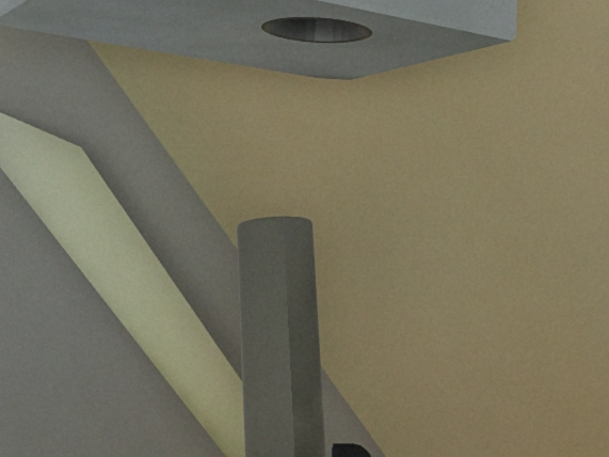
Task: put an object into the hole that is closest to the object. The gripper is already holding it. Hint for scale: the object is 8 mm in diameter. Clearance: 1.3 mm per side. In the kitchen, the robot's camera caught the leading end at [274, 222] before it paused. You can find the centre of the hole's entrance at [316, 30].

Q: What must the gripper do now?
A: Tilt the object's rear end 6° left and 7° away from the camera, pivoting on its leading end. Shift the object 0.0033 m right. Then push it straight in.
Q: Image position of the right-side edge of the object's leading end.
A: [312, 220]
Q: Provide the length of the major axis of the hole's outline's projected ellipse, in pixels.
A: 96
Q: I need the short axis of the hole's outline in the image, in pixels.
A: 22
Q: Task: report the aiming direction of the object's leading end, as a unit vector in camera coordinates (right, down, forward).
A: [-0.07, -0.95, 0.32]
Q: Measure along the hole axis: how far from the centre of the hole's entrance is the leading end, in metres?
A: 0.0210 m
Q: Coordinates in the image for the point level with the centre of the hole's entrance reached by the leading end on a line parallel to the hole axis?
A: [286, 29]
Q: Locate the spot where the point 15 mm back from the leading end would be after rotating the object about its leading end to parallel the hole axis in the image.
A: [265, 369]
